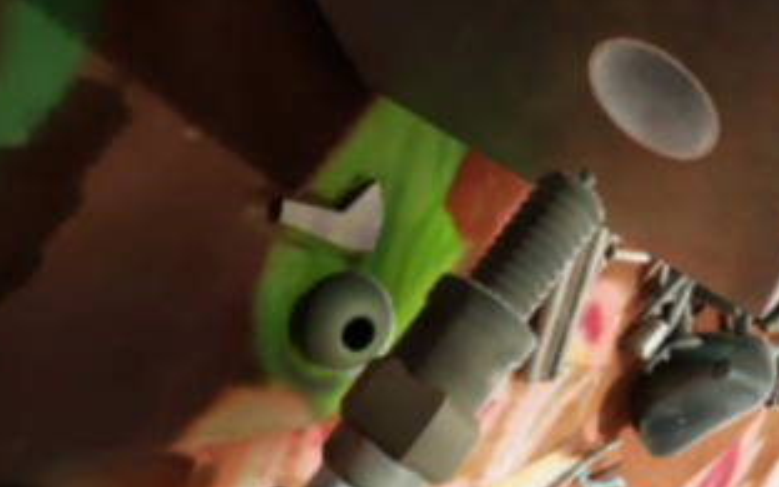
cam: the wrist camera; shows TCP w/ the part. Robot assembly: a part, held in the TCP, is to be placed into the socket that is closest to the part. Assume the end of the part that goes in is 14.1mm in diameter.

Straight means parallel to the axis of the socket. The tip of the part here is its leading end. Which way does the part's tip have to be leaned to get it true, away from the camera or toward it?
Toward

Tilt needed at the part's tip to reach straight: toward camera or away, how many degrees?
Toward, 3°

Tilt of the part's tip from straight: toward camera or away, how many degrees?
Away, 3°

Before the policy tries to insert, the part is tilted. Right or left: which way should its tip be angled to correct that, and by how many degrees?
Right, 3 degrees

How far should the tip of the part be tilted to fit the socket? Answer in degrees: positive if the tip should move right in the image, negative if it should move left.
+3°

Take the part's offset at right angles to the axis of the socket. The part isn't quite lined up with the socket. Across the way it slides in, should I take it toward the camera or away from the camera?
toward
